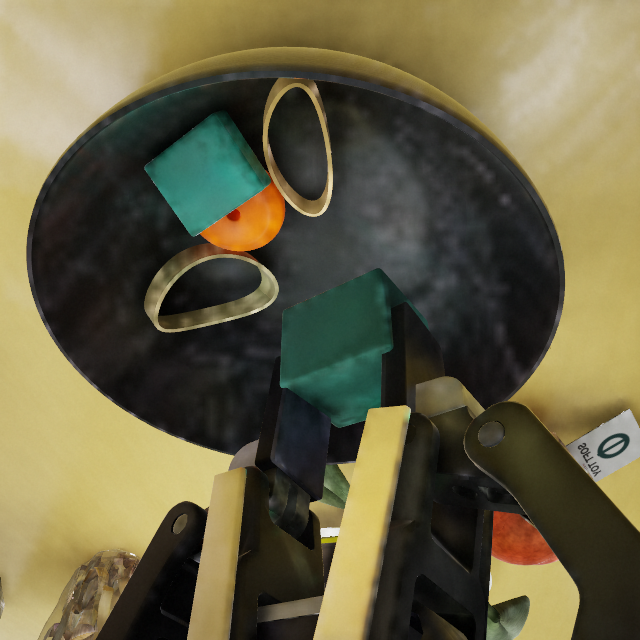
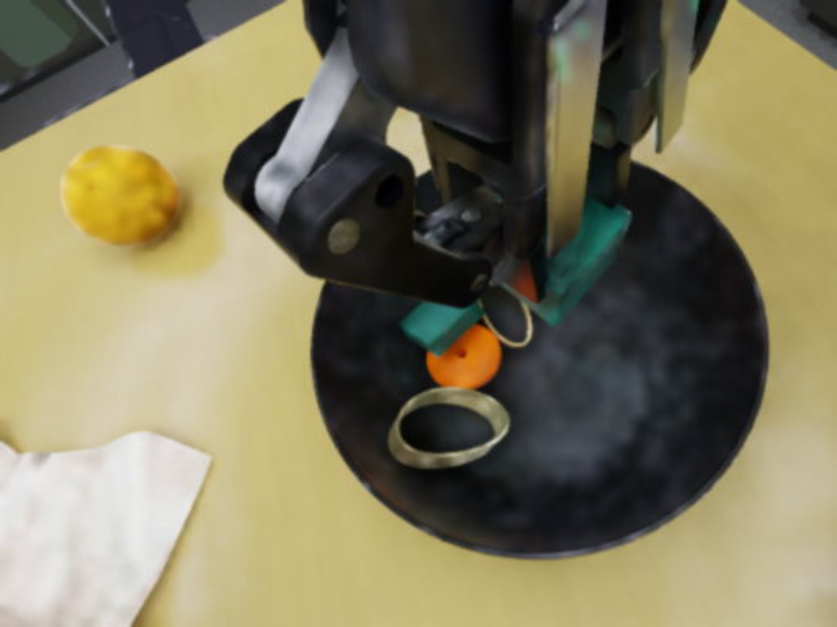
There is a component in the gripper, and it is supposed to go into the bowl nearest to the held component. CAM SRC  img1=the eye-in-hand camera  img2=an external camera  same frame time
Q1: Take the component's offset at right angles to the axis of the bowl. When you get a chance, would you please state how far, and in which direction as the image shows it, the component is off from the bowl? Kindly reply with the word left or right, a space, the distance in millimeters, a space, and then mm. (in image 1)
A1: right 19.5 mm
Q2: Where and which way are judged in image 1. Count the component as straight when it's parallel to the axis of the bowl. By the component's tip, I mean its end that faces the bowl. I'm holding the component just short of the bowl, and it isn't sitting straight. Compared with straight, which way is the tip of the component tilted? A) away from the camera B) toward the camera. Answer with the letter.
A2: B
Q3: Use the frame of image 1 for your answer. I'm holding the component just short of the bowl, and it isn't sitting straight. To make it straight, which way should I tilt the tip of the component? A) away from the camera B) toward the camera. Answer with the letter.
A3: A
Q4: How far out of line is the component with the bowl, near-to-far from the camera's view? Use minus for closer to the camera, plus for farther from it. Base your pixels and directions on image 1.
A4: -12.4 mm
